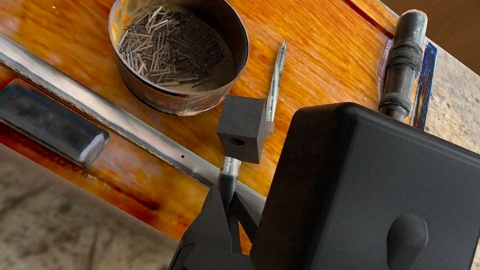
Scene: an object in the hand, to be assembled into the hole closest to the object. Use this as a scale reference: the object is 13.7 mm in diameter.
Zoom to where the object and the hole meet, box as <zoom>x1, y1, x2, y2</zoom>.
<zoom>170, 130, 290, 250</zoom>
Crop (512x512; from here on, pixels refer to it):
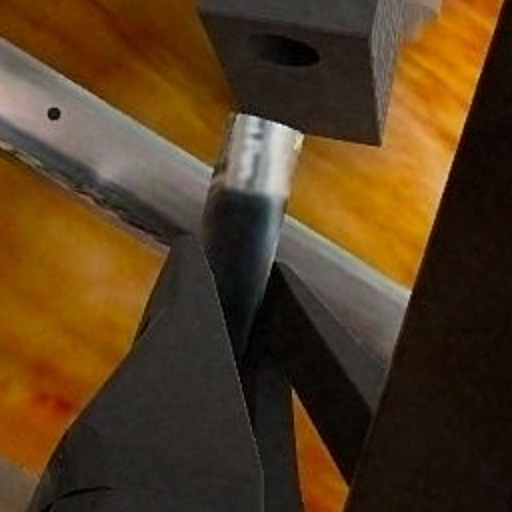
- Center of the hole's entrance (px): (280,50)
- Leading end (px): (266,123)
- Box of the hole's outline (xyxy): [241, 33, 320, 66]
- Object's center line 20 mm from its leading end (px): (236,239)
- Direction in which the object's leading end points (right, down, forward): [0.25, -0.95, 0.20]
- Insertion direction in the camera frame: [0.21, -0.90, 0.38]
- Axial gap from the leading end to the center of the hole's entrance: 0.0143 m
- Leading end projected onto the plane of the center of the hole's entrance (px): (284,46)
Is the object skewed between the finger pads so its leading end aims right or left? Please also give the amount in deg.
1 degree left
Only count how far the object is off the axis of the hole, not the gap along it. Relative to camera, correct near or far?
Far
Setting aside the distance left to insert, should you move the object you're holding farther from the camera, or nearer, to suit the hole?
Farther
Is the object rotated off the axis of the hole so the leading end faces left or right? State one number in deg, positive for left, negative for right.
-1
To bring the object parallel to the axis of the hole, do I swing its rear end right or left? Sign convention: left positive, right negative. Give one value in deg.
-1
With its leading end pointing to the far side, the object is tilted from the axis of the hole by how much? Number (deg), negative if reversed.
-10
